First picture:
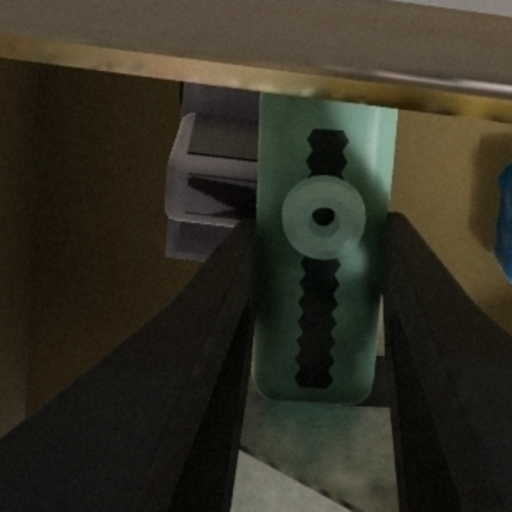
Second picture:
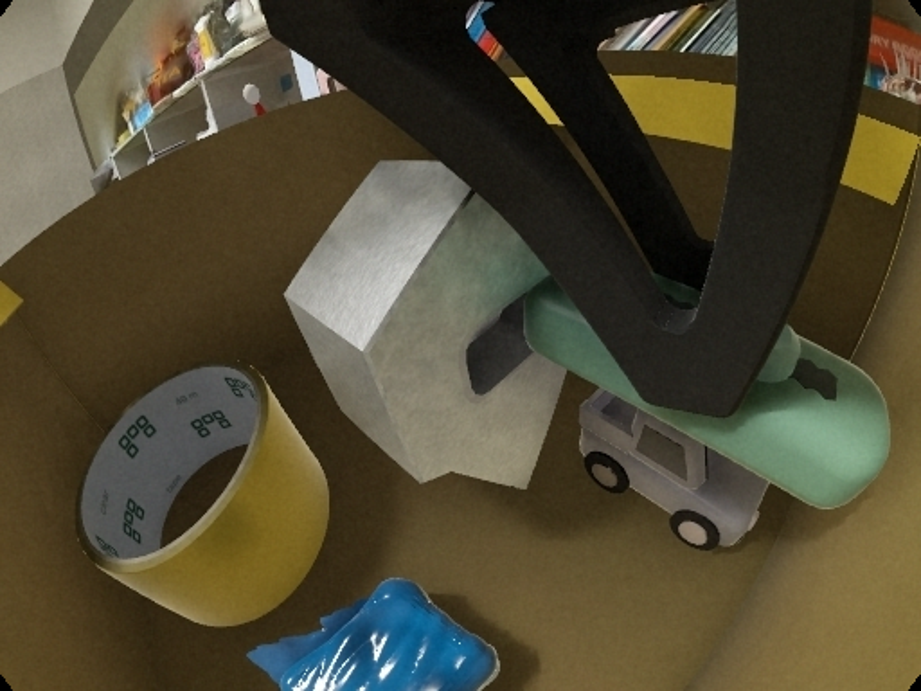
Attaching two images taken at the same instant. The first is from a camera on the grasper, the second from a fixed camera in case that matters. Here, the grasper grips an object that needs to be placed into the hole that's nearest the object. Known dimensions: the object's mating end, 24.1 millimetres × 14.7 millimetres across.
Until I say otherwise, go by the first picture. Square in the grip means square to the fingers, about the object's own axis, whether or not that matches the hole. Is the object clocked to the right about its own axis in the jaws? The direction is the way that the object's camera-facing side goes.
Yes
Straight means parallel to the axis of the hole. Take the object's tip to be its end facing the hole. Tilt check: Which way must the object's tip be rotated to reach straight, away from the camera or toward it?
The tip must be rotated 4° away from the camera.
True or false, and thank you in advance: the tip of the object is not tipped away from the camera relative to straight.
True
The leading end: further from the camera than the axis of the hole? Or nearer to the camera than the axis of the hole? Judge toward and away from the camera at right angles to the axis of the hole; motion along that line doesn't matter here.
Nearer
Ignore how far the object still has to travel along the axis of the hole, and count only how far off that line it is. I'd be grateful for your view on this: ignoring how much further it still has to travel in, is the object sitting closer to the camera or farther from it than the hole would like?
closer
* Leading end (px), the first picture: (311, 388)
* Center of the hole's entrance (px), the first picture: (365, 379)
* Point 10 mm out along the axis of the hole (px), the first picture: (369, 338)
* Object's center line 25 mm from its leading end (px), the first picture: (318, 274)
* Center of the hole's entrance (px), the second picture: (513, 337)
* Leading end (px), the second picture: (549, 293)
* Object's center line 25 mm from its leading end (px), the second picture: (663, 343)
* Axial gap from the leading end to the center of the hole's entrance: 0.6 mm
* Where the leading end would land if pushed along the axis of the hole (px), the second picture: (547, 292)
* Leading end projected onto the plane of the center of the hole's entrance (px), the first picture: (311, 390)
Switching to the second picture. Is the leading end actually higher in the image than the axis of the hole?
Yes
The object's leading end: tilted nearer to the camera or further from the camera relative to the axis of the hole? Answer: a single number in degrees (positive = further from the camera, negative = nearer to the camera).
-2
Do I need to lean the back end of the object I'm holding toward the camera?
Yes.
